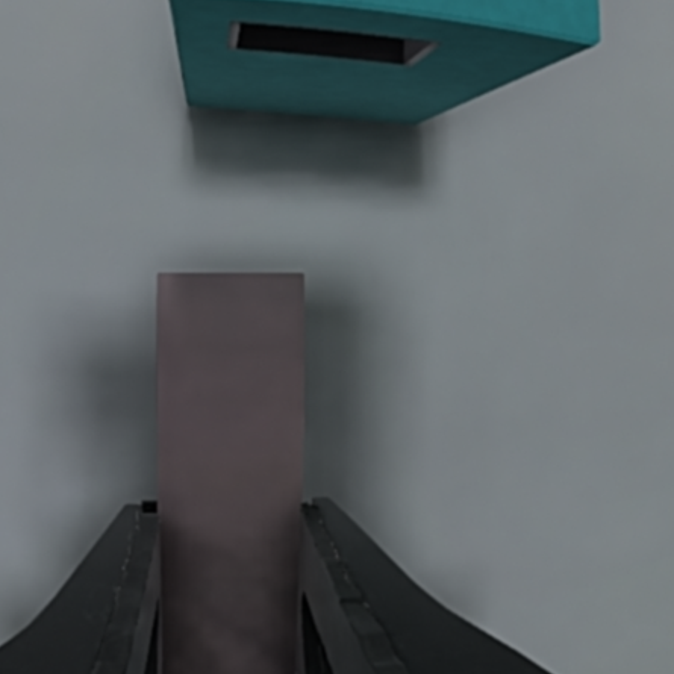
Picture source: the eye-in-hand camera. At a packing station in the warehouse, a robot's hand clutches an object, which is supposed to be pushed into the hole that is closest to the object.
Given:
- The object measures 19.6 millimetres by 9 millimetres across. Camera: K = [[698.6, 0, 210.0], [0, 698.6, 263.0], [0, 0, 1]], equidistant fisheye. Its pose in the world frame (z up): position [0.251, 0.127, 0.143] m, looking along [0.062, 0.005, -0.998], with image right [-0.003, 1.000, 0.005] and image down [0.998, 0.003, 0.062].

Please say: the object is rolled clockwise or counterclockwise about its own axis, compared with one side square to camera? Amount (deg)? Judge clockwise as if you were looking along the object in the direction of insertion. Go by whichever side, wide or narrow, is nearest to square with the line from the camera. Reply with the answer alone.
clockwise, 1.3°

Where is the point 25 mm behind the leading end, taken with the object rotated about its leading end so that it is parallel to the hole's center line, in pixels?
[218, 446]

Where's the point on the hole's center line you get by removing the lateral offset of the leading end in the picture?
[315, 286]

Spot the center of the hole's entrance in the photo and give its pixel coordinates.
[329, 44]

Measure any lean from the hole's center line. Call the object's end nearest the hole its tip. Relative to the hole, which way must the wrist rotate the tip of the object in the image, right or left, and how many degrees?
Right, 4.2 degrees

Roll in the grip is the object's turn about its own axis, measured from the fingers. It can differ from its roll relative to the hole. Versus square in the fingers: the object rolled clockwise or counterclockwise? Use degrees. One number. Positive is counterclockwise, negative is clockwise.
0.7

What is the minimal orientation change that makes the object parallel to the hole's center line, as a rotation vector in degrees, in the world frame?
[0, 7, -4]

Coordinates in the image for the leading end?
[230, 274]

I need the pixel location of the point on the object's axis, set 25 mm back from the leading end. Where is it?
[229, 452]

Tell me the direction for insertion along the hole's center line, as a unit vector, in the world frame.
[-1.00, 0.06, 0.00]

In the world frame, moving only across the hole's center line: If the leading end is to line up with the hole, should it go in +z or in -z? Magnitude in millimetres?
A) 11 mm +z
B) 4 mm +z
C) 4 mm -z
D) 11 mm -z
A

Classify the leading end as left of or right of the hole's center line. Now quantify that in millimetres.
left, 11 mm

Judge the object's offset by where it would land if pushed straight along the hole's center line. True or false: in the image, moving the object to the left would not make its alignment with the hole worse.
False

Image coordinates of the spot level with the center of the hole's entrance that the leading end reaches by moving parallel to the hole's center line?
[243, 58]

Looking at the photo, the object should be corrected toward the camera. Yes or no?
Yes

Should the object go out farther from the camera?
No

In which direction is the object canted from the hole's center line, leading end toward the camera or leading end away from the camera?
away

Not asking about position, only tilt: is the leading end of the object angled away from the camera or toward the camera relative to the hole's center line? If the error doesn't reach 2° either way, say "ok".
away

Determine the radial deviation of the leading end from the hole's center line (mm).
15 mm
